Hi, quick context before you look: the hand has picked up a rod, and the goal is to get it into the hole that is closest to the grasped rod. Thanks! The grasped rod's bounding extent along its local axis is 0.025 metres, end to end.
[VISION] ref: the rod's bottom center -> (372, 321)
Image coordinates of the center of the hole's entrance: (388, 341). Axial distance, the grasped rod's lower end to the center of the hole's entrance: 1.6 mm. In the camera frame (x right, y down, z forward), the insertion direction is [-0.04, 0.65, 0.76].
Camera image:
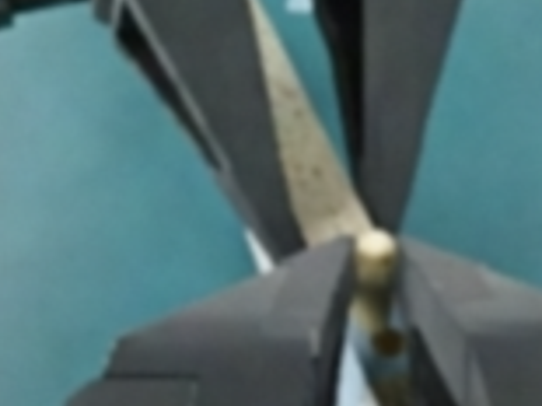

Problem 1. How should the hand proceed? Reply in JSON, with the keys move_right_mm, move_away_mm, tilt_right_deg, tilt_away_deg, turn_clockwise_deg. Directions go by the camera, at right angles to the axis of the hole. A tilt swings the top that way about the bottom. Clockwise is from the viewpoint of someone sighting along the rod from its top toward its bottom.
{"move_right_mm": 4.1, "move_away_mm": -3.3, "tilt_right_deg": 4, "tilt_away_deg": 2, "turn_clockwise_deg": 0}
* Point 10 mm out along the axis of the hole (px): (394, 312)
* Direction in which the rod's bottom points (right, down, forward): [0.04, 0.64, 0.77]
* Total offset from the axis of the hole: 5.3 mm
